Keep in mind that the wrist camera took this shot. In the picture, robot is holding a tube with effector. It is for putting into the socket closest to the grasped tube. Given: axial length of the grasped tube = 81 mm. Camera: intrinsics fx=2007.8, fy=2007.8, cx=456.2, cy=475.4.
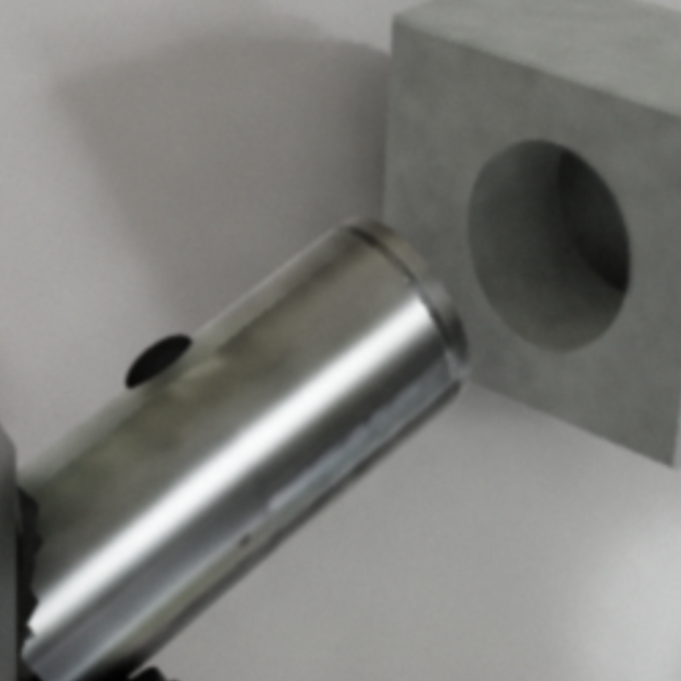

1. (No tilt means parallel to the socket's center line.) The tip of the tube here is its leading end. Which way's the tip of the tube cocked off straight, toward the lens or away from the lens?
Toward
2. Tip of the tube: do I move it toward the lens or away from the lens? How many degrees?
Away from the lens, 21°
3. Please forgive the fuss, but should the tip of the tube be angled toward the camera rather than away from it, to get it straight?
No
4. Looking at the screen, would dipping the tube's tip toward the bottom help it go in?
Yes
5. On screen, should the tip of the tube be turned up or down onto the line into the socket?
down
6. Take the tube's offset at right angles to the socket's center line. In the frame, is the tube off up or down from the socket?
up
